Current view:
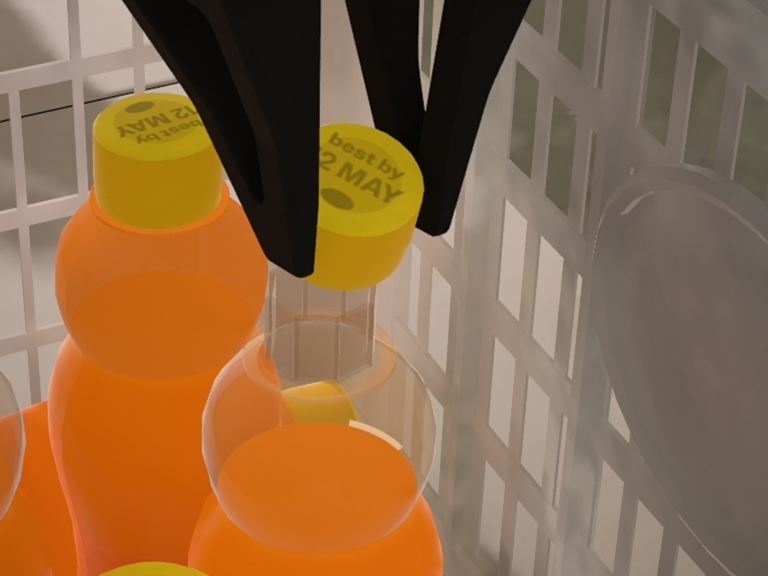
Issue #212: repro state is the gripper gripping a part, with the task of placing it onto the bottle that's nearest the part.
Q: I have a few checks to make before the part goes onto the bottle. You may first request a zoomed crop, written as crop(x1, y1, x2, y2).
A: crop(200, 90, 510, 400)
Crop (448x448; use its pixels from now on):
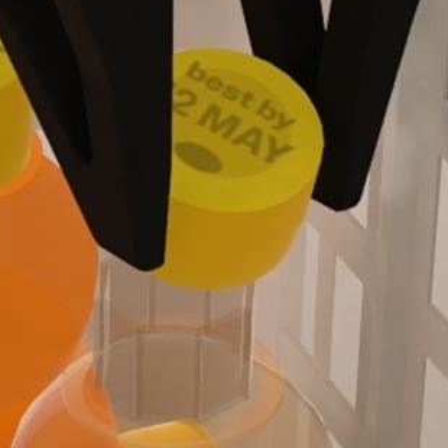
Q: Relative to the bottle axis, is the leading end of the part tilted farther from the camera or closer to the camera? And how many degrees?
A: farther, 19°
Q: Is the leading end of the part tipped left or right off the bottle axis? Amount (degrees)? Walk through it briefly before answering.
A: Leading end at (198,207)
10 mm back along its center line: (211,163)
If it were straight, that would be at (199,145)
The difference has a component of 11.6 px right
At about 7.45 px/mm, that's 11.6 / 7.45 = 1.6 mm
Its top leans asin(1.6 / 10) = 9° that way, so its leading end points left
So: left, 9°
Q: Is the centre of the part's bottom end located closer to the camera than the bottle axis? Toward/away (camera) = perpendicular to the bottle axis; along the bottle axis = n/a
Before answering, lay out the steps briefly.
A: Leading end at (198,207), bottle at (175,285)
Gap along the axis ≈ 8.1 mm
Pushed straight on, it lands at (197,255)
Its miss has a component of 30.3 px farther from the camera
Scale that way ≈ 4.19 px/mm
Offset = 30.3 / 4.19 = 7.2 mm
So: no
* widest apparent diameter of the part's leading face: 202 px
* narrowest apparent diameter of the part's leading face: 159 px
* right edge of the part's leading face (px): (298,219)
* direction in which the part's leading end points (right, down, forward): [-0.19, 0.57, 0.80]
